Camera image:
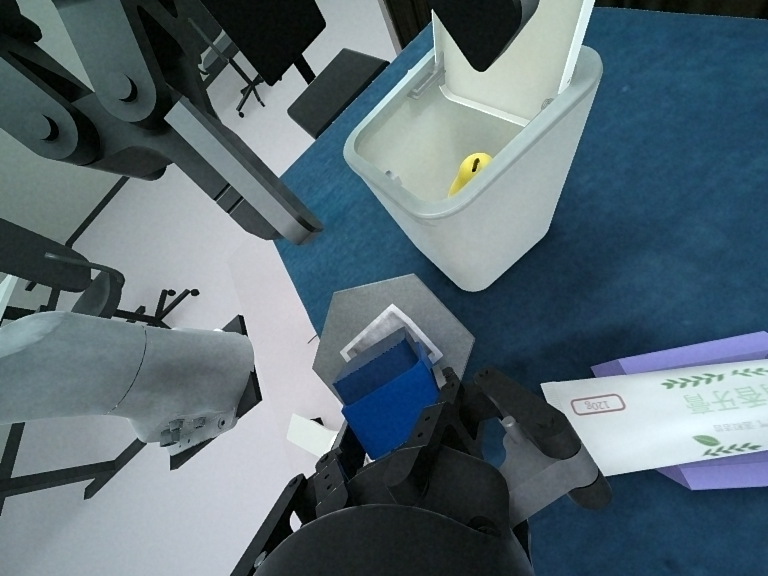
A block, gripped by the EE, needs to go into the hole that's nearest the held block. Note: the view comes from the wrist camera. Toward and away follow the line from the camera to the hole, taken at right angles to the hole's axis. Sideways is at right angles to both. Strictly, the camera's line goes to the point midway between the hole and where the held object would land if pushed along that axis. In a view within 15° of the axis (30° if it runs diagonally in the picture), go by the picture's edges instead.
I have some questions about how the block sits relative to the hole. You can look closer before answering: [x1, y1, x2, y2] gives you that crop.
[320, 270, 490, 440]
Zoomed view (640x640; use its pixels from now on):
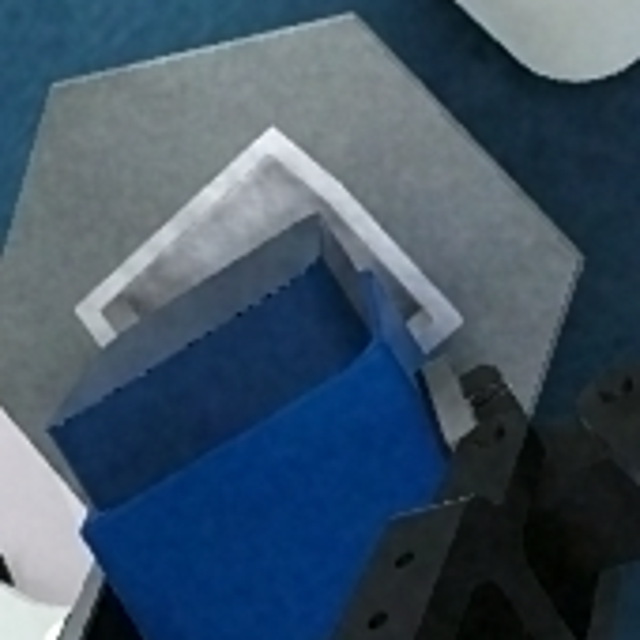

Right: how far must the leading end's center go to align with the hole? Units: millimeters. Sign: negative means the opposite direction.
-9.5

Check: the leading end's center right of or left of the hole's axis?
Right

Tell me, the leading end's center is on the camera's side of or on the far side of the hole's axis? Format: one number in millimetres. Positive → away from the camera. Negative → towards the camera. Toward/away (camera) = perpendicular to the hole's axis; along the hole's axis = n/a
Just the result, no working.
4.6

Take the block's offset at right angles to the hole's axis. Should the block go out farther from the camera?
No

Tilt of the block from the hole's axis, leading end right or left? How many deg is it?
4° left

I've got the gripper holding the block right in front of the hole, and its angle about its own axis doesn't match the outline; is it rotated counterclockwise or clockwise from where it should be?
It's rotated 10° clockwise from where it should be.

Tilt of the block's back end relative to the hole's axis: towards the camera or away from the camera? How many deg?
3° towards

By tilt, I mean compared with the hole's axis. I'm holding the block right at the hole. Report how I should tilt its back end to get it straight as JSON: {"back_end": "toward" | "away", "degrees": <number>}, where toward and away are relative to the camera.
{"back_end": "away", "degrees": 3}

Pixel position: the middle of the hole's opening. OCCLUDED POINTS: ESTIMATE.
[259, 318]

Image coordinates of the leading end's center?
[277, 373]

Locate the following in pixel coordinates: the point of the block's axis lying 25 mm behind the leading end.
[272, 412]

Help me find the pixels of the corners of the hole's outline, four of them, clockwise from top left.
[92, 316], [277, 146], [436, 320], [241, 487]

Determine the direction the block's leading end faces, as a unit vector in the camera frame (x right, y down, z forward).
[0.08, -0.01, 1.00]

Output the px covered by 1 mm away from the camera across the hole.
3.8

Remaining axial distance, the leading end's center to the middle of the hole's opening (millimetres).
Unclear from this far: roughly 0 to 23 mm. A closer look would settle it.

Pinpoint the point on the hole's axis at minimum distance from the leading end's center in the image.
[248, 338]

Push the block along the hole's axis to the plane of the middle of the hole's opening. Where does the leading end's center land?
[285, 350]
